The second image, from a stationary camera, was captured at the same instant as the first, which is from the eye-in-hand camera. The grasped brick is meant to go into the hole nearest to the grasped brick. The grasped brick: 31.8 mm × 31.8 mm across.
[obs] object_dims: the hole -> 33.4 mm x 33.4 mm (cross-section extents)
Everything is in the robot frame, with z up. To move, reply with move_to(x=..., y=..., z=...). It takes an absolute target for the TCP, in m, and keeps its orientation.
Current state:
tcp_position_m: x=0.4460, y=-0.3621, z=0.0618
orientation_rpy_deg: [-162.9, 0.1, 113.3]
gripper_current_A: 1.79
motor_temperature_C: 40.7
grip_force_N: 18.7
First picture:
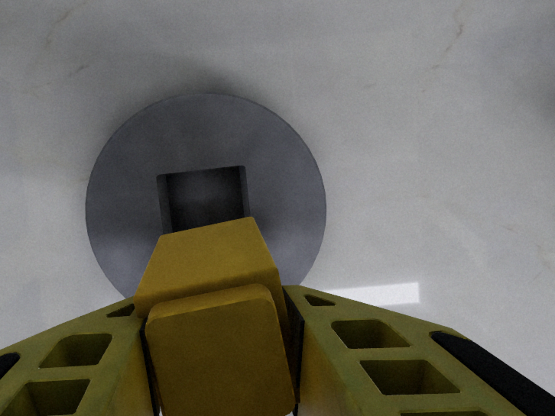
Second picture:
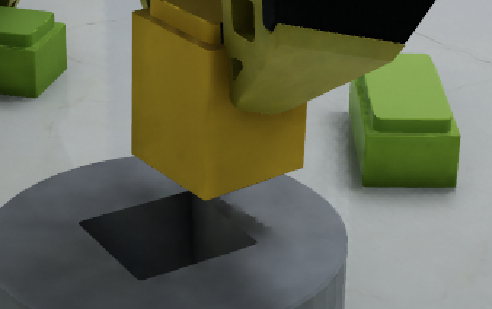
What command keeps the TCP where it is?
move_to(x=0.4460, y=-0.3621, z=0.0618)
